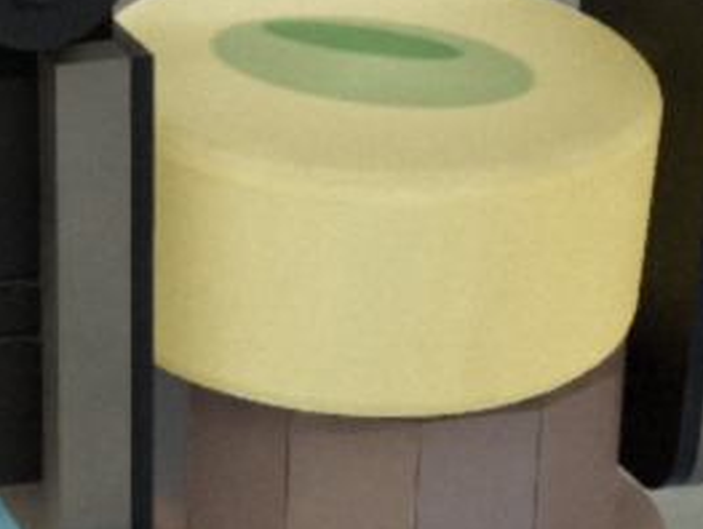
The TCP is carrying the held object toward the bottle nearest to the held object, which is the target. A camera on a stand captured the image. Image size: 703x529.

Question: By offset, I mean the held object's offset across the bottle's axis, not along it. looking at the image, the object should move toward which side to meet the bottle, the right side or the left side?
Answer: the right side
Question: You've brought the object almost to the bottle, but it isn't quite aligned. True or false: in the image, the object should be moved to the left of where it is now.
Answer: False
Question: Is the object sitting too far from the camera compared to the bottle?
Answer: No
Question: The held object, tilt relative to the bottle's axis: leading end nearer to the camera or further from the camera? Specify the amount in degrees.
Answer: Further, 6 deg
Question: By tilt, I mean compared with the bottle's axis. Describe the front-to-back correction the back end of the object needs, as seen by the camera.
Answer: Leaning away from the camera
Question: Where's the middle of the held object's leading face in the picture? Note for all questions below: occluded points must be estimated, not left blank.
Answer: [351, 291]
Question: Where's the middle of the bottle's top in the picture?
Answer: [389, 332]
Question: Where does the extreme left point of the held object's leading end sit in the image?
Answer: [74, 271]
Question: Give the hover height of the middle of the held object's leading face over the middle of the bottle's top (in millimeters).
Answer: 3.6 mm
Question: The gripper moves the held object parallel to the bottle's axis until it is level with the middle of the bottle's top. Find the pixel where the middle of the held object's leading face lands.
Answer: [350, 337]
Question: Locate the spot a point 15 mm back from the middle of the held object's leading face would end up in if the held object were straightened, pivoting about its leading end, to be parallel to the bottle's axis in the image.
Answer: [358, 91]
